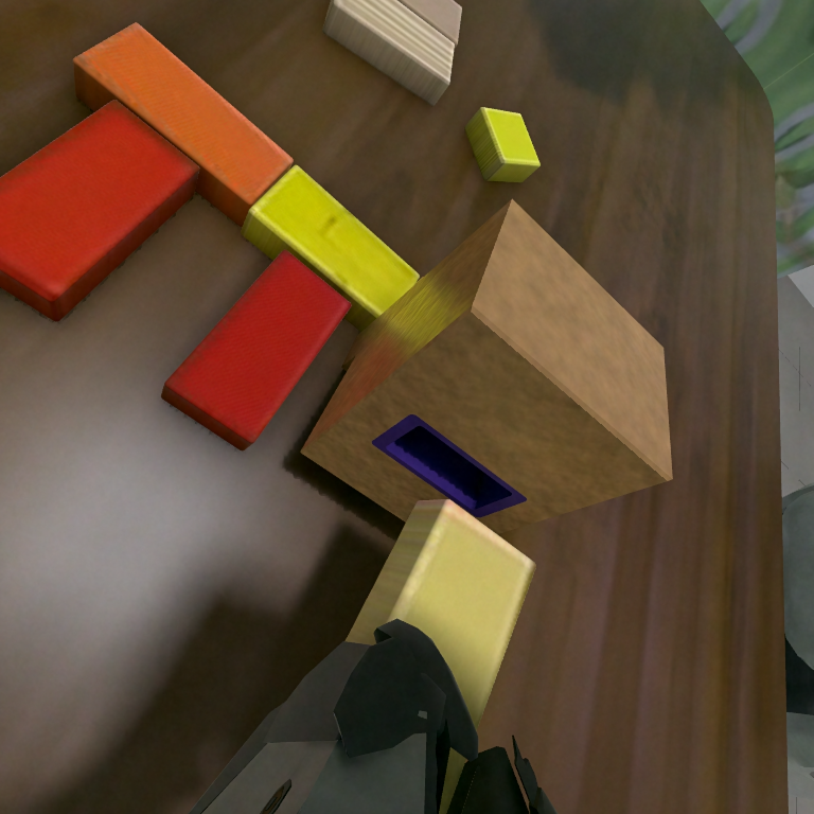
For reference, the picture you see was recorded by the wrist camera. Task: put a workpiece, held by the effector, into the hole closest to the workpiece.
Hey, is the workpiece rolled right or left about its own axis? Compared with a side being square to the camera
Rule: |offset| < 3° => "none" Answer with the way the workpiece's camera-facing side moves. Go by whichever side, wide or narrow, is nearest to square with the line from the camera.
right

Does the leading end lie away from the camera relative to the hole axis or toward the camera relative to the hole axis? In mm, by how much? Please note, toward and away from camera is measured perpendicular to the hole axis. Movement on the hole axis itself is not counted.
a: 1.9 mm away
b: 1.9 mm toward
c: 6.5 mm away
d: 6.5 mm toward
c

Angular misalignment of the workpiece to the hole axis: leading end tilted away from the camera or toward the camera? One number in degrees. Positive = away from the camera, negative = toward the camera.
-12.6

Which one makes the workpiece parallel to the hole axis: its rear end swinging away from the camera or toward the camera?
toward

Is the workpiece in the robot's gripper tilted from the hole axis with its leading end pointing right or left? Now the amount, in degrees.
9.2° right

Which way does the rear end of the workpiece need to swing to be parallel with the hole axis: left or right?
right

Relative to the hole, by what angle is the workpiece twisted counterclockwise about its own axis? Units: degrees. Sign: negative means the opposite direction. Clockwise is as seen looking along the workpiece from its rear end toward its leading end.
-1.5

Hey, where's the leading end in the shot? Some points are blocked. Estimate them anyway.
(476,531)

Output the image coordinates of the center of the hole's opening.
(448,470)

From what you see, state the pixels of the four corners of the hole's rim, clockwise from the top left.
(384,447), (419,424), (513,494), (472,510)

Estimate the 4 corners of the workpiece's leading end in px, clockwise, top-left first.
(416,498), (449,497), (539,564), (500,559)

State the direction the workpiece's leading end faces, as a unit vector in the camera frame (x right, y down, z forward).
[0.45, -0.78, 0.43]

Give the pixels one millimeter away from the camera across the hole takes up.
2.3

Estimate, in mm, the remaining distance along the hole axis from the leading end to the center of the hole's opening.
10.0 mm

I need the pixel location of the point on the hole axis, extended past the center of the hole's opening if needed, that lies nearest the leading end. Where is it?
(437,504)

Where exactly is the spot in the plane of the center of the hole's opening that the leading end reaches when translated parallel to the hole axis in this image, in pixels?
(485,496)
